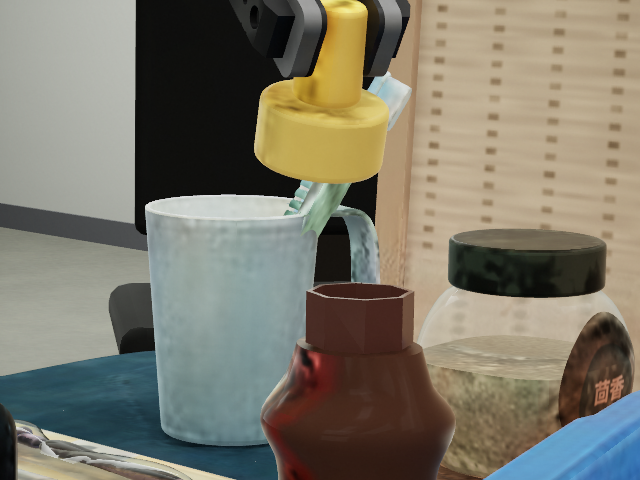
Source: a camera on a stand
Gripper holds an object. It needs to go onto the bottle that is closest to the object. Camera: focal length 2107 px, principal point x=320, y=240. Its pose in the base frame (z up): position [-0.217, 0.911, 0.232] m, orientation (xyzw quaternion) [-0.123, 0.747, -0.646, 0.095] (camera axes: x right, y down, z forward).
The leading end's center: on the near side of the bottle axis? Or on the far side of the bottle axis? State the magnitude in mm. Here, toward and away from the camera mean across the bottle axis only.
near side, 0.9 mm

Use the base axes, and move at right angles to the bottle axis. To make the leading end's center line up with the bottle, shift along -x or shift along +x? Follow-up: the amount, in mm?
-x, 11.7 mm

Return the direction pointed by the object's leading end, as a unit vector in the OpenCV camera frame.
[-0.12, 0.92, 0.38]

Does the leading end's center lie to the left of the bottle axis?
yes

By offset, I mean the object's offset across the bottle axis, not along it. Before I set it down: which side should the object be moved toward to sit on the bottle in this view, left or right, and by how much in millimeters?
Right, 12.6 millimeters

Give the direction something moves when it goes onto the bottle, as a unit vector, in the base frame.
[0.00, 0.00, -1.00]

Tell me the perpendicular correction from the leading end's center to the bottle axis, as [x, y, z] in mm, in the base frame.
[-11.7, -4.6, 0.0]

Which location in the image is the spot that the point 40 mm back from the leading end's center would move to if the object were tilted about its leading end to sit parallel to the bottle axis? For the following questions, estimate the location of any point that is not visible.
x=319, y=15

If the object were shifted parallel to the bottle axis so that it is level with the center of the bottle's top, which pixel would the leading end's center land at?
x=315, y=290

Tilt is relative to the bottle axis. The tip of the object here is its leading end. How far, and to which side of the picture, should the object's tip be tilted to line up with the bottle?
6° to the right

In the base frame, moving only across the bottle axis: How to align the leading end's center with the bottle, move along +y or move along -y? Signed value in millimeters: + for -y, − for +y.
4.6

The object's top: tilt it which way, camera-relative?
Away from the camera.

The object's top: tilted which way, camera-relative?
Toward the camera.

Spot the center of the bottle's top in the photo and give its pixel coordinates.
x=360, y=290

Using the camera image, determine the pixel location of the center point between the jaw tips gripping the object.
x=336, y=34

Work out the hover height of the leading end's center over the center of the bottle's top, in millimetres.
35.9 mm

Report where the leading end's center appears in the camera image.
x=317, y=161

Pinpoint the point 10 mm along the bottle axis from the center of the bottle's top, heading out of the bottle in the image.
x=361, y=255
